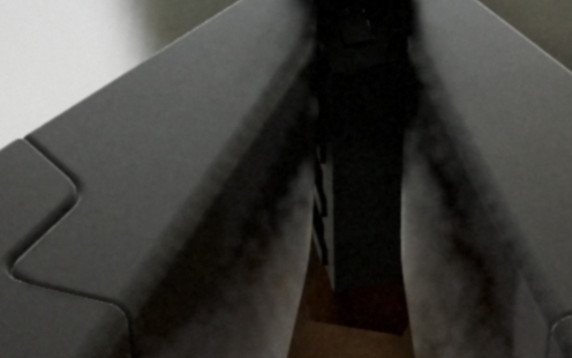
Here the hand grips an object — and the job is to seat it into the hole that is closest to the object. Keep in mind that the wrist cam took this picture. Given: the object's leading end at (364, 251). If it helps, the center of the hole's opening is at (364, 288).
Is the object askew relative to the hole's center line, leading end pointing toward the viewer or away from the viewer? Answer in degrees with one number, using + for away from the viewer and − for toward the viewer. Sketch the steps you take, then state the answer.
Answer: If it were straight, the object would be seen about 38° from end-on
It's seen about 33° from end-on
Its rear end leans 38 - 33 = 5° toward the viewer, so its leading end points away from the viewer
=> 5

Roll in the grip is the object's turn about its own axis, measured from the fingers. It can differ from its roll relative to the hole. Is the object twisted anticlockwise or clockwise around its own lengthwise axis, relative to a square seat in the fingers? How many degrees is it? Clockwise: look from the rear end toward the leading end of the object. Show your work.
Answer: Across its leading end, its midline runs from (323, 261) to (405, 242)
Square in the fingers, that would run from (321, 250) to (407, 252)
So it's rolled about 17° anticlockwise
=> anticlockwise, 17°

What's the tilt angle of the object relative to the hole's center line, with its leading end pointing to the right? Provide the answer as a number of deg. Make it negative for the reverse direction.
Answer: -5

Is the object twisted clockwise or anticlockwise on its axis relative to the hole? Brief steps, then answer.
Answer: Across its leading end, its midline runs from (323, 261) to (405, 242)
Matched to the hole, that would run from (323, 242) to (406, 260)
So it's rolled about 30° anticlockwise
=> anticlockwise

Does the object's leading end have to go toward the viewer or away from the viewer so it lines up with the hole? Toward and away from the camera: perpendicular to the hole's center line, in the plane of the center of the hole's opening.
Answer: toward

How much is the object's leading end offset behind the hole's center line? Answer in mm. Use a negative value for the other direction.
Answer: 2.3
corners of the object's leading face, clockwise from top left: (312, 227), (394, 209), (417, 276), (333, 295)
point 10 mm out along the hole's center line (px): (353, 210)
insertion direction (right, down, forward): [0.08, 0.68, 0.73]
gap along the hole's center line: 1.8 mm
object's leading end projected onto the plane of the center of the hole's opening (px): (366, 265)
